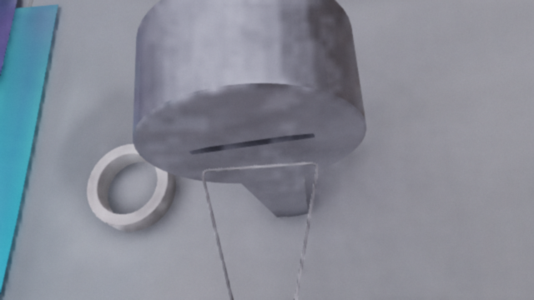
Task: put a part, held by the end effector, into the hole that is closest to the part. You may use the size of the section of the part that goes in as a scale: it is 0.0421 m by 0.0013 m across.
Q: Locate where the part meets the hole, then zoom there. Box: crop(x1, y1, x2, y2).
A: crop(120, 20, 400, 300)
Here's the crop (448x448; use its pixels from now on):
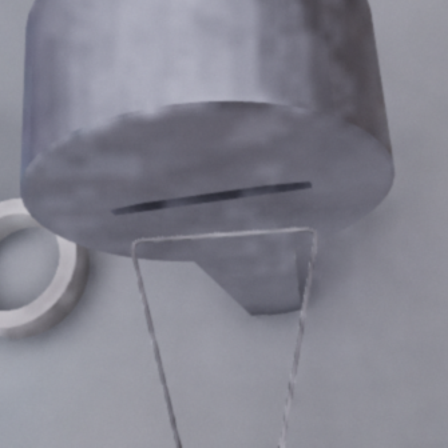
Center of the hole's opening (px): (209, 197)
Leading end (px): (223, 232)
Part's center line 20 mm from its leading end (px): (227, 317)
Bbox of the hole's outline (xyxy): [111, 182, 311, 214]
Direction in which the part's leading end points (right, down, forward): [-0.05, -0.91, 0.41]
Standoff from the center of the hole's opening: 5.7 mm
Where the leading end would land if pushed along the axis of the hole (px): (222, 208)
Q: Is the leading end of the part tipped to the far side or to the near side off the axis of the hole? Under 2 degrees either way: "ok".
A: ok
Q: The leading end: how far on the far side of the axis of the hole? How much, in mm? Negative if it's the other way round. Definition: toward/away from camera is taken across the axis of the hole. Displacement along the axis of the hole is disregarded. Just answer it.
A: 6.5
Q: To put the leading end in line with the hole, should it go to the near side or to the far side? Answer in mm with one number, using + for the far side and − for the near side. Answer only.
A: -6.5
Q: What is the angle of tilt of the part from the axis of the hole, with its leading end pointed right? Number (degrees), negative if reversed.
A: 1.0
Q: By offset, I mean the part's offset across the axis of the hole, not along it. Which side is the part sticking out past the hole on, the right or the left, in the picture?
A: right
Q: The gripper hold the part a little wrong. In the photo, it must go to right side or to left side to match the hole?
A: Left side
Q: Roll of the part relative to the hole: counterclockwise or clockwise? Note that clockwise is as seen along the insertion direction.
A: Clockwise
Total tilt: 1.2 degrees
